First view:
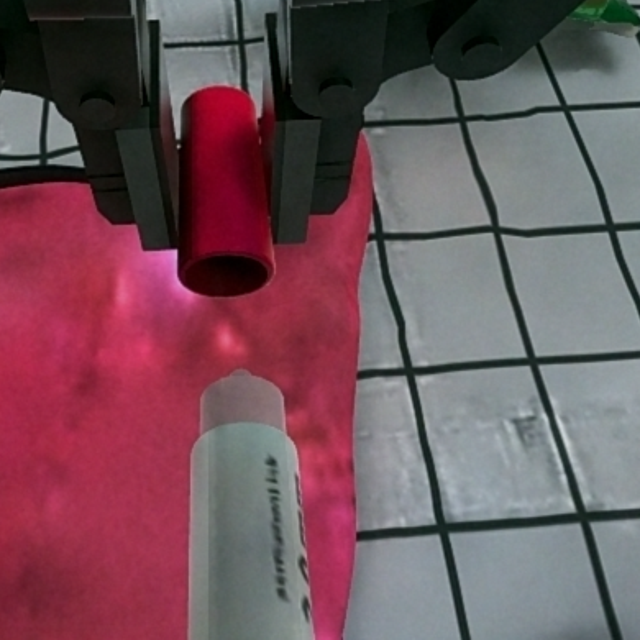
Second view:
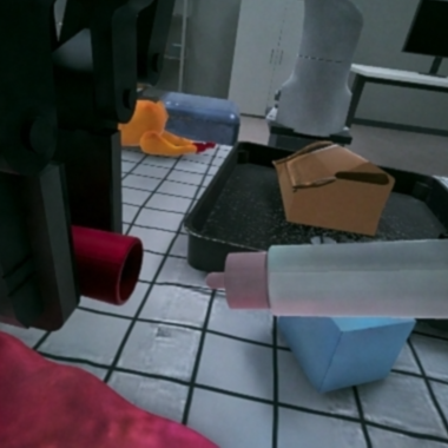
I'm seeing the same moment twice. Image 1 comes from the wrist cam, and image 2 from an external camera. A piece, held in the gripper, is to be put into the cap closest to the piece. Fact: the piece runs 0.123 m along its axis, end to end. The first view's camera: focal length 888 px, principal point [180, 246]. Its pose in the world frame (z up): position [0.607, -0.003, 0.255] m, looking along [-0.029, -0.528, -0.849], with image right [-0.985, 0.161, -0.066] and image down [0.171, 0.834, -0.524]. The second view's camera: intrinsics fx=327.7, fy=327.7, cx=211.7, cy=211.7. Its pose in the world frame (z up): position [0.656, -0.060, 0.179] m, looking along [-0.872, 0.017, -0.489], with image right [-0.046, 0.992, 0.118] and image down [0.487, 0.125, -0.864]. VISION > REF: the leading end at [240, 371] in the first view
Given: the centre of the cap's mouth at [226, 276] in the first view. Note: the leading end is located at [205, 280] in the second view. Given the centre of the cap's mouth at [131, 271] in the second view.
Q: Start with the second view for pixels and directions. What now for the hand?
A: Swing the piece's tail end 12° toward the bottom of the picture and 13° further from the camera, pivoting on its leading end. Shift the piece 1.7 mm toward the bottom of the picture and 0.5 mm nearer to the camera. Then guide it straight in.
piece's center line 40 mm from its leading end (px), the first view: [250, 622]
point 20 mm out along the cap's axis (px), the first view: [231, 388]
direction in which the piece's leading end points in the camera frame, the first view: [0.02, -0.65, 0.76]
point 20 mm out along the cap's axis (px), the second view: [213, 290]
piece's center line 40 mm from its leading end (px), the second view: [395, 278]
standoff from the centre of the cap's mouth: 17.7 mm
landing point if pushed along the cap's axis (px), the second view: [134, 264]
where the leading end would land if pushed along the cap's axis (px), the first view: [235, 273]

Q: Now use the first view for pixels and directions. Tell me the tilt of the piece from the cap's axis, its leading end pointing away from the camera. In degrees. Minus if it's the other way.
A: 18

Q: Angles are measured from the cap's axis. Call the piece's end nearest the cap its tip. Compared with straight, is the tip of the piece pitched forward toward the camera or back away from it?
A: The tip is pitched back away from the camera.
